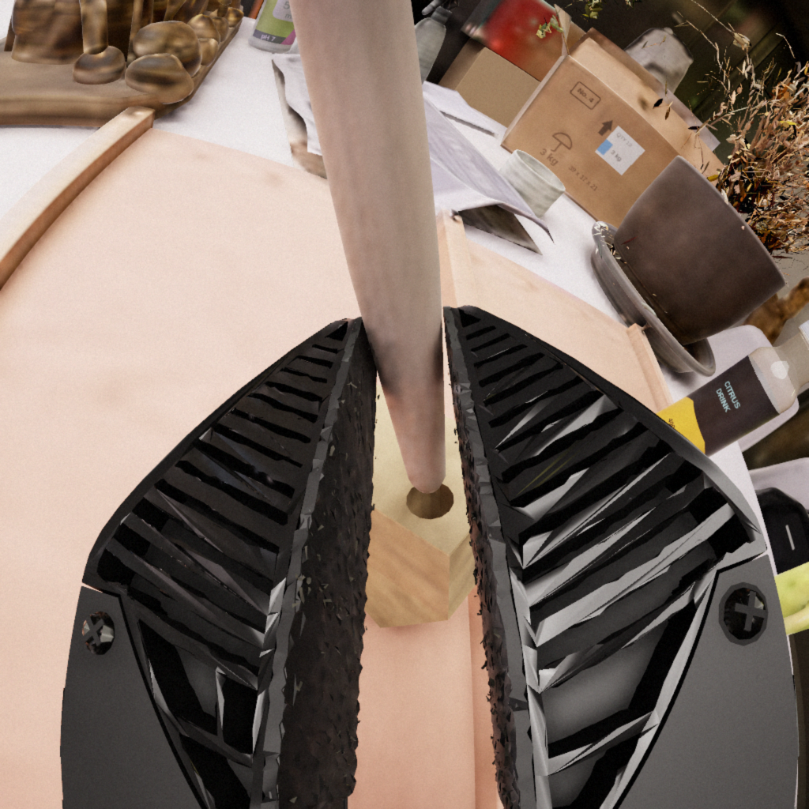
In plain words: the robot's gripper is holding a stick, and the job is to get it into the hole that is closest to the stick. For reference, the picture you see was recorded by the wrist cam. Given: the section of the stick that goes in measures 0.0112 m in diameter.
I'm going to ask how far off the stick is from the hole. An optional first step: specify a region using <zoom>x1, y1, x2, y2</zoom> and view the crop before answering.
<zoom>330, 340, 540, 550</zoom>
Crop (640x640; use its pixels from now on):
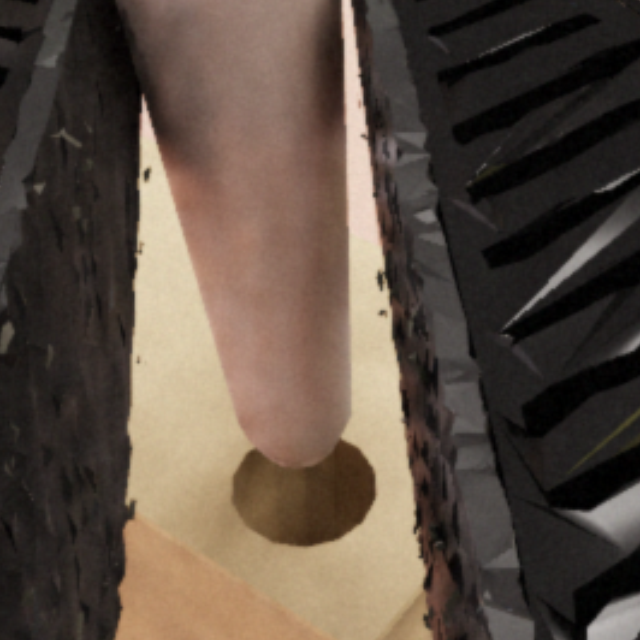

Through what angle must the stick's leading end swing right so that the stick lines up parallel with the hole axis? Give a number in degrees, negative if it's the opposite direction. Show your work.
Leading end at (298, 433)
30 mm back along its center line: (260, 182)
If it were straight, that would be at (280, 130)
The difference has a component of 22.4 px left
At about 16.31 px/mm, that's 22.4 / 16.31 = 1.4 mm
Its rear end leans asin(1.4 / 30) = 3° that way, so its leading end points right
=> -3

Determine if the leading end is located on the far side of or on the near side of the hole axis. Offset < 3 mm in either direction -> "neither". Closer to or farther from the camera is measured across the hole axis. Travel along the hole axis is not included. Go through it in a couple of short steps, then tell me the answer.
Leading end at (298, 433), hole at (303, 486)
Gap along the axis ≈ 6.8 mm
Pushed straight in, it lands at (301, 485)
Its miss has a component of 1.8 px to the far side
Scale that way ≈ 9.65 px/mm
Offset = 1.8 / 9.65 = 0.2 mm
=> neither

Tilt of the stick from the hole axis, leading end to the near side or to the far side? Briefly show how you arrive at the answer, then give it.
If it were straight, the stick would be seen about 39° from end-on
It's seen about 30° from end-on
Its rear end leans 39 - 30 = 9° to the near side, so its leading end points to the far side
=> far side
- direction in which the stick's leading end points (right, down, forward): [0.12, 0.65, 0.75]
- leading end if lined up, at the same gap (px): (301, 435)
